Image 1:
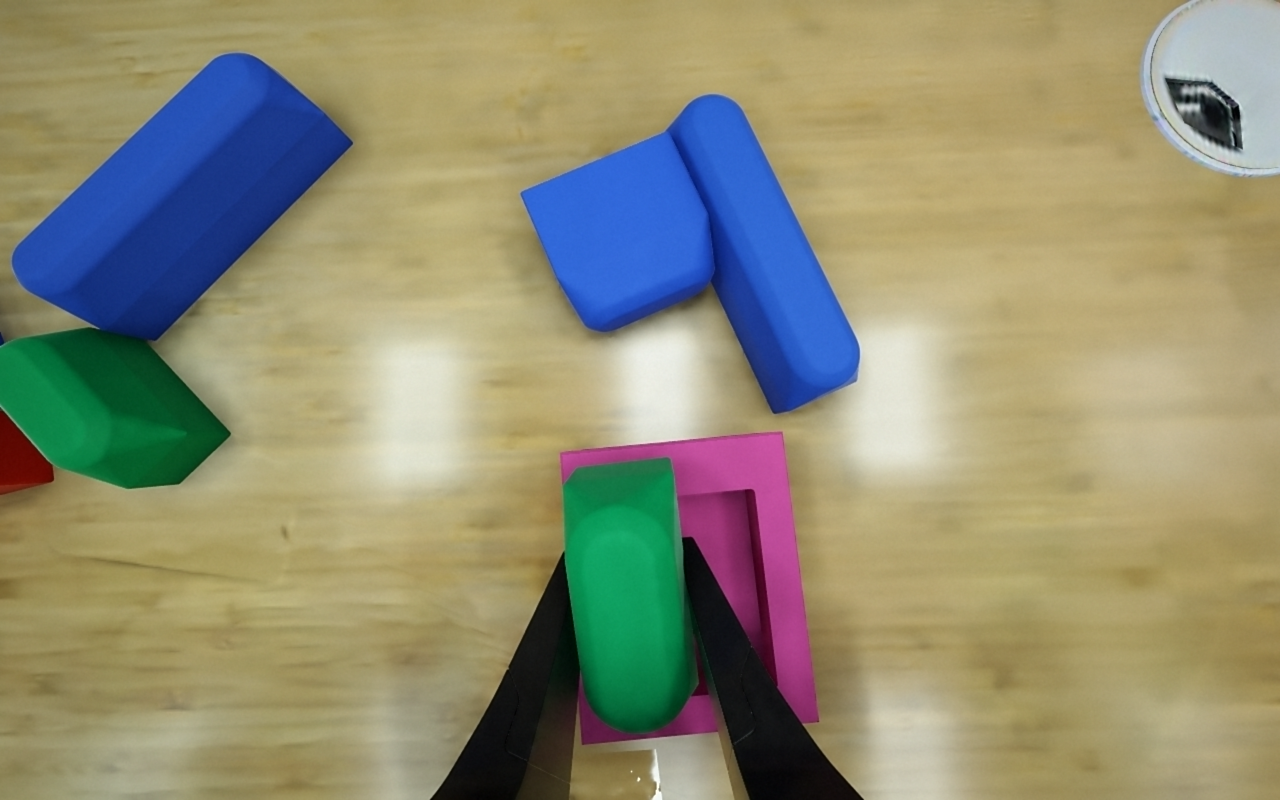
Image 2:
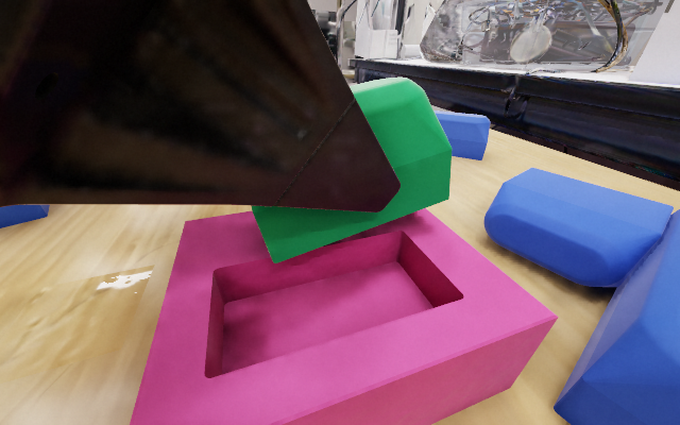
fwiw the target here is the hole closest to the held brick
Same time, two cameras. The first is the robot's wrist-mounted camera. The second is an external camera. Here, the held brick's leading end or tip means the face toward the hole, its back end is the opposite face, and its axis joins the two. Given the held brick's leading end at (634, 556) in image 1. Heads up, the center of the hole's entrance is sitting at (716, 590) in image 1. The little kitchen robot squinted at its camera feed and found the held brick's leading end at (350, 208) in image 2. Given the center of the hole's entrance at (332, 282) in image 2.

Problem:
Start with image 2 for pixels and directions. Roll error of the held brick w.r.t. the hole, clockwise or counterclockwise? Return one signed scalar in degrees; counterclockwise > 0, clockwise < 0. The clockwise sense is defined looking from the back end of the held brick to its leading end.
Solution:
1

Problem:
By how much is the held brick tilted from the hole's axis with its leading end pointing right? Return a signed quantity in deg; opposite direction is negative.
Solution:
10

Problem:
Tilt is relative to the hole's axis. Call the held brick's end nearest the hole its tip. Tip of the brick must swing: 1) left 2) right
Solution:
1

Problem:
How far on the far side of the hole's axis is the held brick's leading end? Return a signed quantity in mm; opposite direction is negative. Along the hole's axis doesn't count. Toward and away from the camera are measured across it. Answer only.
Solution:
30.7

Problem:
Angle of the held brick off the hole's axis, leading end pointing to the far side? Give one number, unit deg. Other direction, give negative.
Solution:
1

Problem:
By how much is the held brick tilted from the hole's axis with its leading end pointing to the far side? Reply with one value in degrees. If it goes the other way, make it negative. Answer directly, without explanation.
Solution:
1
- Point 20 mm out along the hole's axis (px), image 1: (728, 614)
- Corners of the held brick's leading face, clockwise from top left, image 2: (262, 216), (402, 170), (450, 198), (273, 265)
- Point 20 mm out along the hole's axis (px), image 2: (332, 226)
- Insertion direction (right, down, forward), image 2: [-0.01, 0.85, 0.52]
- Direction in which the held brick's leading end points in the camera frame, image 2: [0.17, 0.83, 0.53]
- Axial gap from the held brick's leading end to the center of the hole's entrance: 7.4 mm
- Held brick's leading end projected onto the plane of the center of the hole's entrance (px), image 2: (350, 224)
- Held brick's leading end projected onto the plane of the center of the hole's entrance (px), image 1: (634, 551)

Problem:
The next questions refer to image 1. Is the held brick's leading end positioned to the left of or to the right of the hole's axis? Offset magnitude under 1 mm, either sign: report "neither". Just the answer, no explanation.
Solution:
Left
